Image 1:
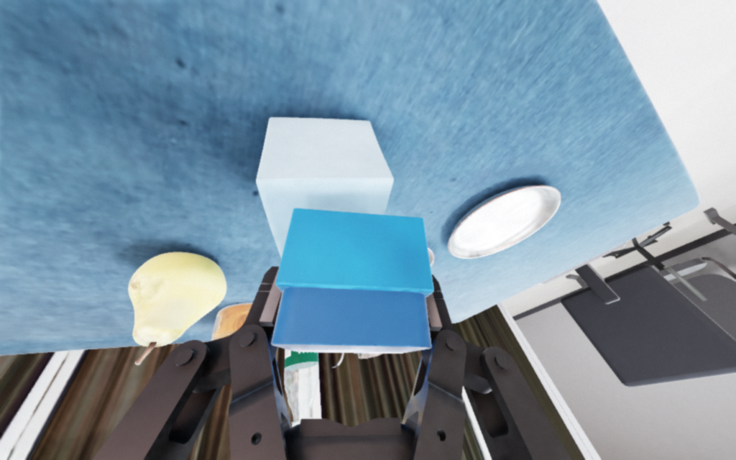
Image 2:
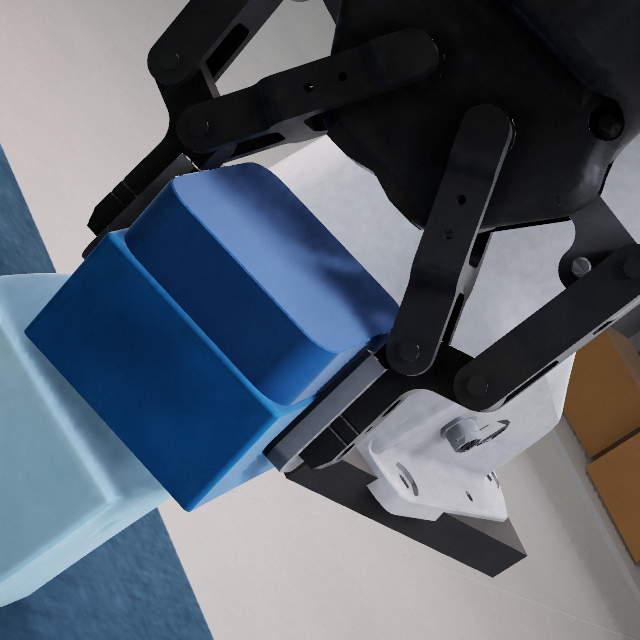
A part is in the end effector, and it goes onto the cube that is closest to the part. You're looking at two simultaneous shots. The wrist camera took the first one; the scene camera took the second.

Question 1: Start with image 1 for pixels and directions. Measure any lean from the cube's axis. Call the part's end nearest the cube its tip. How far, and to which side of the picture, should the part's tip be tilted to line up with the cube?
11.7° to the left
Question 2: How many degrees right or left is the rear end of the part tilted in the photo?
11.7° left.
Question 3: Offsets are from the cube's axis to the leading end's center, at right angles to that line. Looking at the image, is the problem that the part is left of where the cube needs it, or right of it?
It's right of it.
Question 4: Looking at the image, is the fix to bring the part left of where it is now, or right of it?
The fix is to bring it left.
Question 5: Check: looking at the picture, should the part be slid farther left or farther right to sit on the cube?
Farther left
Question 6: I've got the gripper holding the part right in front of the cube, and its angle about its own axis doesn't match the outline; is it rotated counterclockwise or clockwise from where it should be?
It's rotated 1.6° counterclockwise from where it should be.
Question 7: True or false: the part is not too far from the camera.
False
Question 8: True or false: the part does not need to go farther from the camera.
True
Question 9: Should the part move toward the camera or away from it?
toward
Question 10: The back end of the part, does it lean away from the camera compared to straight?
Yes
